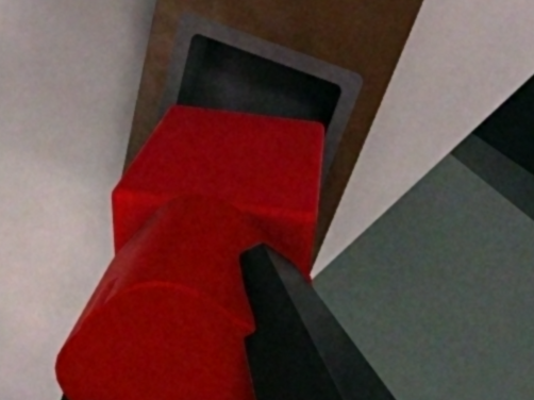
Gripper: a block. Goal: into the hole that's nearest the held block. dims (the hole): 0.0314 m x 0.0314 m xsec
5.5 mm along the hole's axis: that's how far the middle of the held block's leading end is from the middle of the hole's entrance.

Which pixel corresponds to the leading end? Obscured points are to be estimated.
[241, 183]

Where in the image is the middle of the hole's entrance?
[245, 132]

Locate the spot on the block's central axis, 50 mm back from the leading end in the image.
[190, 342]

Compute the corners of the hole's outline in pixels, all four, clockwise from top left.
[192, 31], [343, 86], [292, 222], [160, 172]

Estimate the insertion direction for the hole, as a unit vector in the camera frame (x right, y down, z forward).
[0.23, -0.47, 0.85]

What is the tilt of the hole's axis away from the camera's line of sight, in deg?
22°

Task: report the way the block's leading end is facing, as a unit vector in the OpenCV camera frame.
[0.13, -0.55, 0.83]

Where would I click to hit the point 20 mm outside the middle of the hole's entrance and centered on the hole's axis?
[219, 165]

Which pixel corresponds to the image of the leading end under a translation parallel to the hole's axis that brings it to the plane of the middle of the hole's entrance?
[247, 174]

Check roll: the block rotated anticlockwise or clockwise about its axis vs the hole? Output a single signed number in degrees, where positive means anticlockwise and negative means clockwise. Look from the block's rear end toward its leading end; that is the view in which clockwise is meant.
12

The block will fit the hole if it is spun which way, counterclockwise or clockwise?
clockwise

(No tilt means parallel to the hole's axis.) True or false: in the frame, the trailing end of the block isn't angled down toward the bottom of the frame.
False

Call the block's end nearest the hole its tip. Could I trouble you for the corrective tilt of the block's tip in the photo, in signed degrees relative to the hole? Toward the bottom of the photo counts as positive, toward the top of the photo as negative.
+5°

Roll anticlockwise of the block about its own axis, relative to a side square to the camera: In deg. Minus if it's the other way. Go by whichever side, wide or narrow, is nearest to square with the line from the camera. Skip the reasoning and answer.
12

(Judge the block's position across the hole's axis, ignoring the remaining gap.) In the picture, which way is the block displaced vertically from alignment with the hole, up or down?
Down

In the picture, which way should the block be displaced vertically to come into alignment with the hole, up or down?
Up

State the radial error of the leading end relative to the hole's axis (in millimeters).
9 mm
